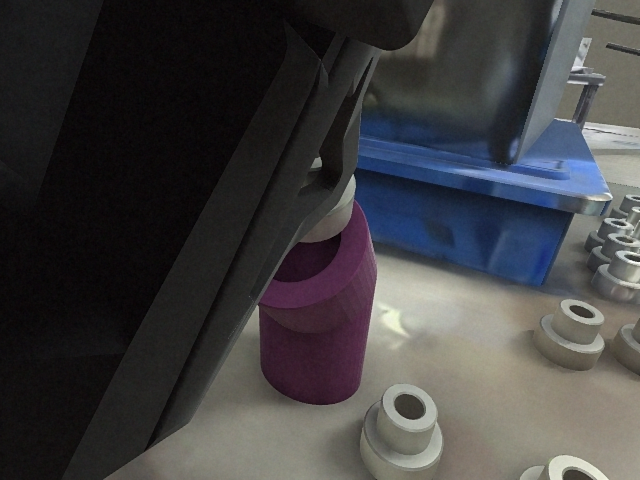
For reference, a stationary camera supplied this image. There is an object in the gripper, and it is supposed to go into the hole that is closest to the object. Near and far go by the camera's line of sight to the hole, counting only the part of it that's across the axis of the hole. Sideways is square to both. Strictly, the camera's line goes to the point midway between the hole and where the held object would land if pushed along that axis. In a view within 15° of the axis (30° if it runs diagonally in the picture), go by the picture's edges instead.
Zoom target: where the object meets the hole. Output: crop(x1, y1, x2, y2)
crop(200, 140, 430, 370)
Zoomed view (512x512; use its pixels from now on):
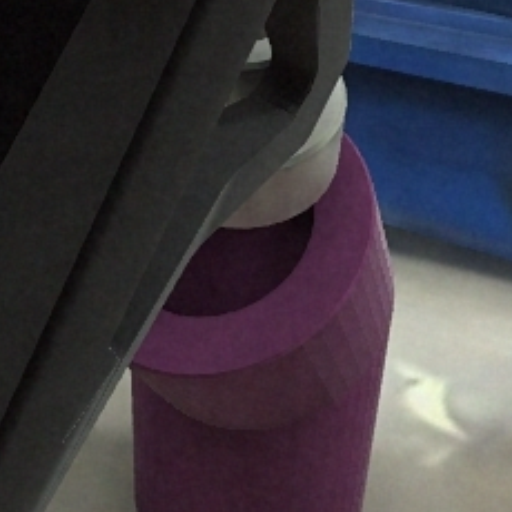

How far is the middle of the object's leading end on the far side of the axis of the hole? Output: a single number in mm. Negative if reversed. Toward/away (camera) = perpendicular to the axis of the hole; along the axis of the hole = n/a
4.3

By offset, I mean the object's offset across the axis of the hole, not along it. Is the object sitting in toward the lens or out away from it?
out

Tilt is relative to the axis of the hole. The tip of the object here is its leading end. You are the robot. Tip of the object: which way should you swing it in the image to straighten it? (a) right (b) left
a

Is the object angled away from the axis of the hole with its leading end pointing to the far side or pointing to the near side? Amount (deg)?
0°

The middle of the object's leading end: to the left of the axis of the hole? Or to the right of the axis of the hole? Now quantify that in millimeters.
right, 8.9 mm

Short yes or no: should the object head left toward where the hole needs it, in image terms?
Yes

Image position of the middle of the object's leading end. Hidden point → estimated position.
[240, 149]

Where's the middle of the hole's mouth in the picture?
[212, 220]

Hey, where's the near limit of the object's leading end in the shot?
[282, 221]

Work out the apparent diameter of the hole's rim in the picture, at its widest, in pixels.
207 px

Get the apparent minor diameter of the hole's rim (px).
172 px

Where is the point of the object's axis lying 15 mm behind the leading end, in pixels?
[241, 76]

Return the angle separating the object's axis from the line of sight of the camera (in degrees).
41°

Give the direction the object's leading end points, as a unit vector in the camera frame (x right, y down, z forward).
[-0.03, 0.59, 0.81]

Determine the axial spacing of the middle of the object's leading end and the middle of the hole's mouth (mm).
7.1 mm

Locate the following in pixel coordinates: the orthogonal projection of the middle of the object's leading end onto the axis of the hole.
[199, 198]
